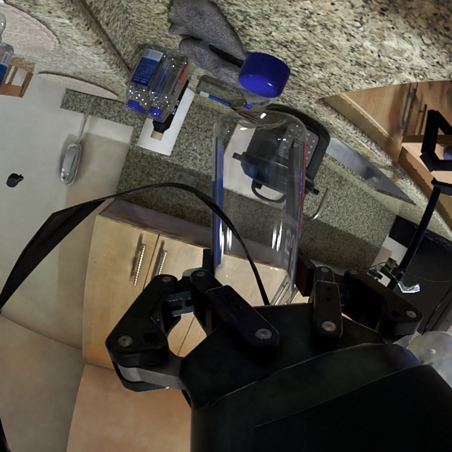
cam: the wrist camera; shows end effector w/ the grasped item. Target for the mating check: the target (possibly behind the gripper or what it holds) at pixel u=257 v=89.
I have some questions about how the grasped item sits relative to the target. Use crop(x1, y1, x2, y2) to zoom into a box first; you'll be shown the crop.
crop(140, 30, 390, 280)
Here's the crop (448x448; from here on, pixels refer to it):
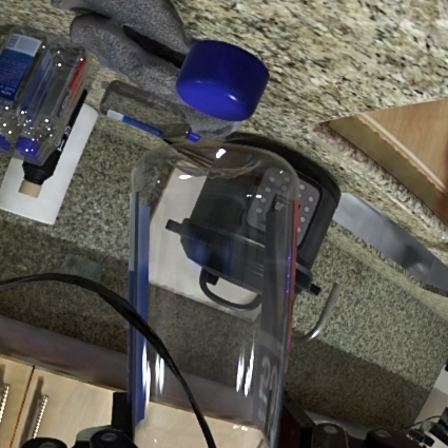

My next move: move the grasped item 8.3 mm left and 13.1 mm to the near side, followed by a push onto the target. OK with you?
Not yet. Tilt the grasped item's back end 21° left, pivoting on its leading end. Then make that move, and slide it straight on.

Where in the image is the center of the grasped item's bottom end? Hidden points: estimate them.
(213, 157)

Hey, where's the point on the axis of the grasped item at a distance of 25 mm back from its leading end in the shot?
(211, 219)

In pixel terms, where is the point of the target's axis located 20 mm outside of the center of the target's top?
(190, 152)

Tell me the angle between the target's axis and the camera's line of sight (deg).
69

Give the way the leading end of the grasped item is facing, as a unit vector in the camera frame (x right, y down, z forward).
[0.02, -0.97, -0.24]

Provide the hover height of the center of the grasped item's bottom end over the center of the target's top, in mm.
15.2

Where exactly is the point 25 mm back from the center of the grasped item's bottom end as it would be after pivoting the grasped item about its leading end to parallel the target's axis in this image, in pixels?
(189, 214)

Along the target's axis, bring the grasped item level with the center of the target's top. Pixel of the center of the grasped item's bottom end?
(227, 124)
